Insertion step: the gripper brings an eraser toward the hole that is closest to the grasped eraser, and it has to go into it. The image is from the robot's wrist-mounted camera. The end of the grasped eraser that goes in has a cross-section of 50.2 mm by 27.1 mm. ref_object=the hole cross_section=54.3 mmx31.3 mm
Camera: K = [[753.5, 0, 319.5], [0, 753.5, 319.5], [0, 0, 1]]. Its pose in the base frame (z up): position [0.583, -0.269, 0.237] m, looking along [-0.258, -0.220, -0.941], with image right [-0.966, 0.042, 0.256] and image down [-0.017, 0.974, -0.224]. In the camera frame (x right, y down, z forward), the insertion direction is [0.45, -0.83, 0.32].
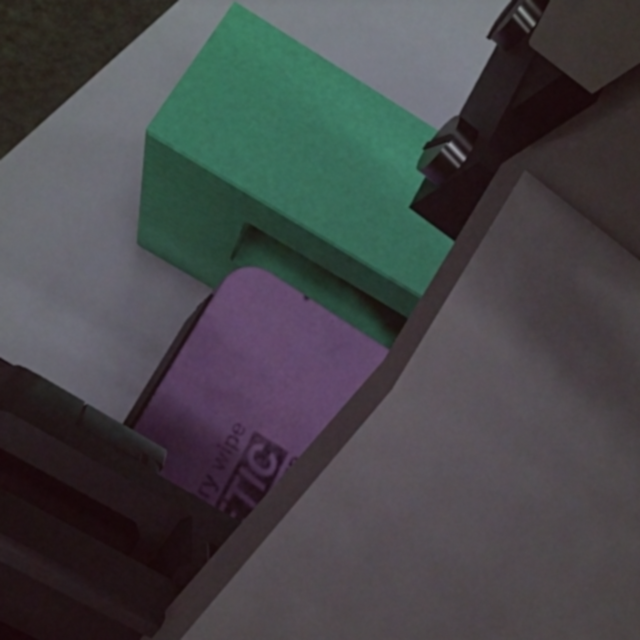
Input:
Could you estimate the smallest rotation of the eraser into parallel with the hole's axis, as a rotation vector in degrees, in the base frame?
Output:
[-3, 2, 0]
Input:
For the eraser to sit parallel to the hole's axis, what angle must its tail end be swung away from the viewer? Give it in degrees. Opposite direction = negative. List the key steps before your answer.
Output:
If it were straight, the eraser would be seen about 72° from end-on
It's seen about 68° from end-on
Its tail end leans 72 - 68 = 4° toward the viewer, so its leading end points away from the viewer
Answer: 4
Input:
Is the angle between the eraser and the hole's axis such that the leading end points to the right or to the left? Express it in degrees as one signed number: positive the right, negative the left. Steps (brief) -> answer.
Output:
Leading end at (314, 322)
30 mm back along its center line: (254, 435)
If it were straight, that would be at (253, 436)
The difference has a component of 0.6 px to the right
At about 4.57 px/mm, that's 0.6 / 4.57 = 0.1 mm
Its tail end leans asin(0.1 / 30) = 0° that way
Answer: 0
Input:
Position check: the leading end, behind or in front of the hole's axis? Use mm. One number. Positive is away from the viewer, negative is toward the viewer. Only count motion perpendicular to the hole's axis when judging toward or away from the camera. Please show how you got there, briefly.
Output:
Leading end at (314, 322), hole at (323, 293)
Gap along the axis ≈ 16.0 mm
Pushed straight in, it lands at (345, 266)
Its miss has a component of 33.7 px toward the viewer
Scale that way ≈ 1.47 px/mm
Offset = 33.7 / 1.47 = 22.9 mm
Answer: -22.9
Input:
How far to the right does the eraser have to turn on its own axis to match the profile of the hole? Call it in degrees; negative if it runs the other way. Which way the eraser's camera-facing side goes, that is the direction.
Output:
-7
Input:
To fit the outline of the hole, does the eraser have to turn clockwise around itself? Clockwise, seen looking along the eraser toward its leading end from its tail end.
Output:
No
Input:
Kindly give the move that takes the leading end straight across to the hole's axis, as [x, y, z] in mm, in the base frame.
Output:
[-0.8, 0.5, -23.0]
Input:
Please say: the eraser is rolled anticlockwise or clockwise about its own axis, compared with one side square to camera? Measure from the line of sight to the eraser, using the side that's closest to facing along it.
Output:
Clockwise
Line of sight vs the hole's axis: 69 degrees
